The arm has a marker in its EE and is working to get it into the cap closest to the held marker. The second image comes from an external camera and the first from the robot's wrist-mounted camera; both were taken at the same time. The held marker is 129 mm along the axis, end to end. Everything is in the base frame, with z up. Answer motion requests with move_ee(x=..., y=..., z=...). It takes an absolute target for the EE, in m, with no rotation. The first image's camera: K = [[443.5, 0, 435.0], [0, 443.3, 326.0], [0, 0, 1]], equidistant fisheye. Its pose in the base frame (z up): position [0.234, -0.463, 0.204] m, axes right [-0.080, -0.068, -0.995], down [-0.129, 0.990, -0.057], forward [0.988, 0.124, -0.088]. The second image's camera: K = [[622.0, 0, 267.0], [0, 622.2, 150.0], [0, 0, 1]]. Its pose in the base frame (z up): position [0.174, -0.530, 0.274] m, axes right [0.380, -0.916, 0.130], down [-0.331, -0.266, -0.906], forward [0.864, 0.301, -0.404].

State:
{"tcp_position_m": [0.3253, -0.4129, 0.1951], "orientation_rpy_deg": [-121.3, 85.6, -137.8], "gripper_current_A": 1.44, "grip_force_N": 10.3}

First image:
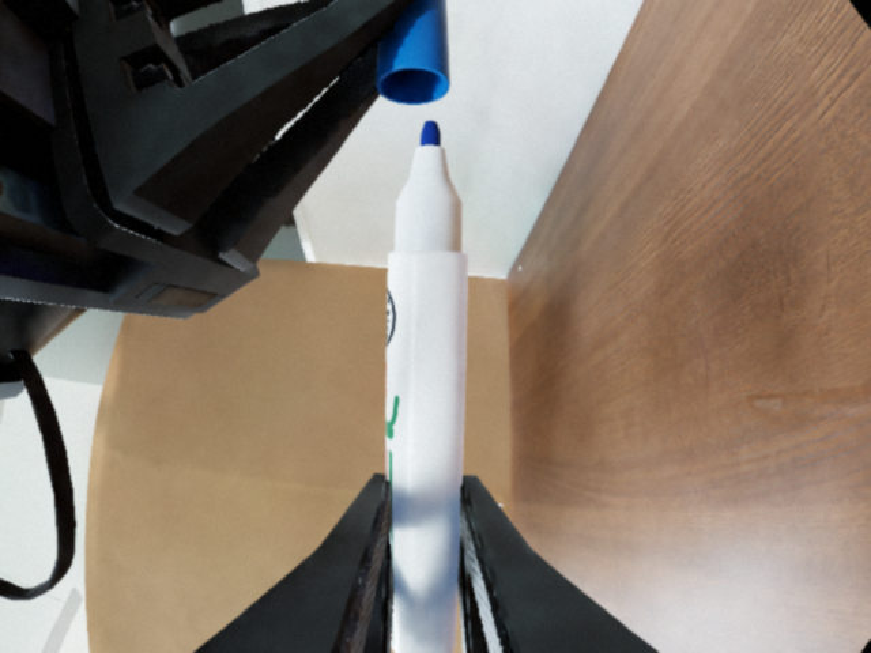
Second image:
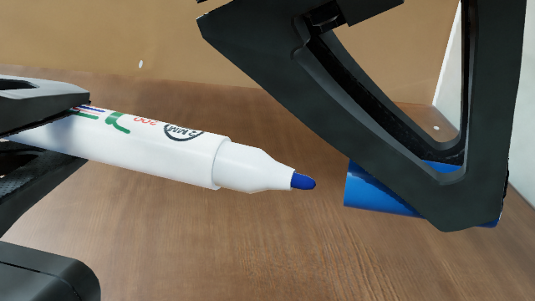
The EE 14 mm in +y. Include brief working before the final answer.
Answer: Now at [0.3253, -0.4129, 0.1951]
Move by [0.0000, 0.0140, 0.0000]
x: 0.3253 + 0.0000 = 0.3253
y: -0.4129 + 0.0140 = -0.3989
z: 0.1951 + 0.0000 = 0.1951
Final answer: move_ee(x=0.3253, y=-0.3989, z=0.1951)
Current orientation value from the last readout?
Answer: [-121.3, 85.6, -137.8]
